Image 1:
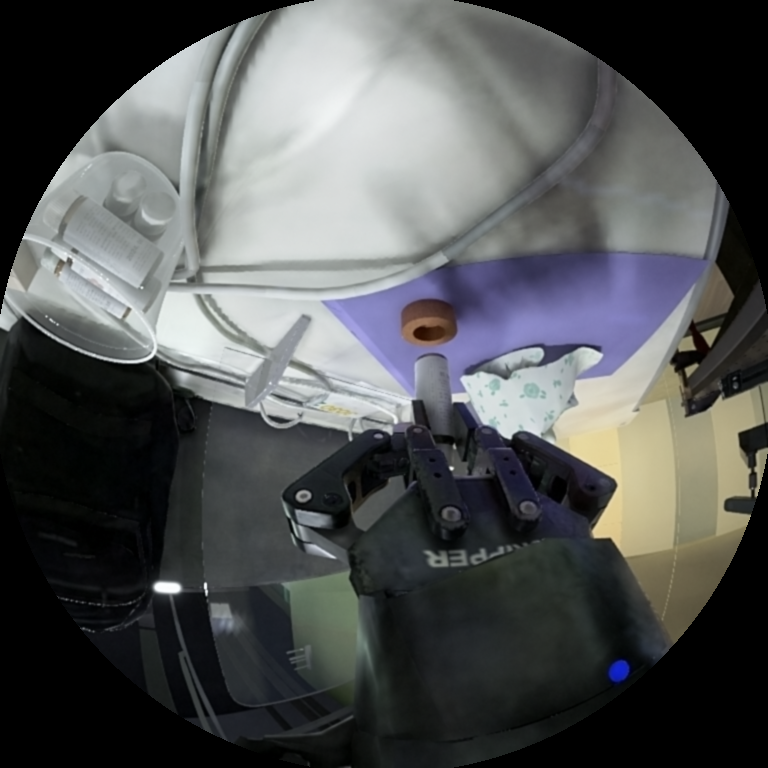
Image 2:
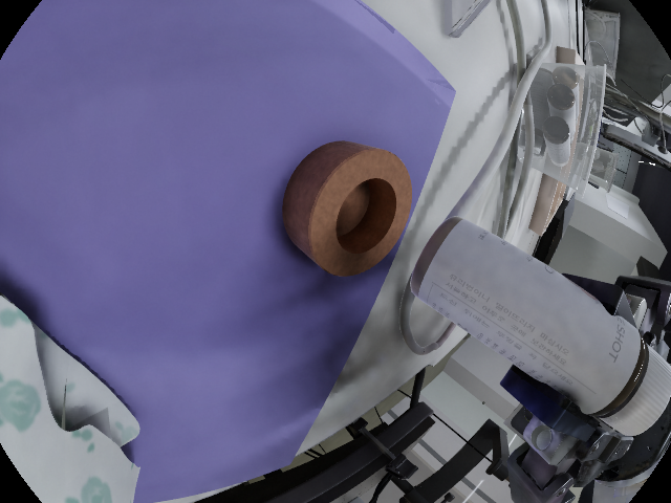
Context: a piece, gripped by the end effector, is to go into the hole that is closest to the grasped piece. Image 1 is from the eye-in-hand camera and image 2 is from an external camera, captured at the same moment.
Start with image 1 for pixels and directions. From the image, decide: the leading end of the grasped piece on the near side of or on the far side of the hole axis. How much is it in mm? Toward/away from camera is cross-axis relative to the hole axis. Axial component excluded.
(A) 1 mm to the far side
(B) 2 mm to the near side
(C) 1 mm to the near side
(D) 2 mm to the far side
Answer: B
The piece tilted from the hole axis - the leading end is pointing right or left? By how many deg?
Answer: left, 0.7°
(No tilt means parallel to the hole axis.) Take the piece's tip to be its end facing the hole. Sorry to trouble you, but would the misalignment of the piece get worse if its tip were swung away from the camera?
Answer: Yes
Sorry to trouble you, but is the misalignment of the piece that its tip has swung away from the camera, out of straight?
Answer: Yes
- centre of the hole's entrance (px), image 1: [429, 333]
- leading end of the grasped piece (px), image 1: [431, 361]
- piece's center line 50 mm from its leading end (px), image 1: [435, 428]
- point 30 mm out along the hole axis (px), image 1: [431, 370]
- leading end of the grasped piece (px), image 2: [433, 253]
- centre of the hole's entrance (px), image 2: [368, 217]
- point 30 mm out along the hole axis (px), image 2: [449, 262]
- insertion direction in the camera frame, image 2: [-0.59, -0.44, 0.68]
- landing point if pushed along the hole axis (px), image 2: [372, 219]
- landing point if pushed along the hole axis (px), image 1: [429, 331]
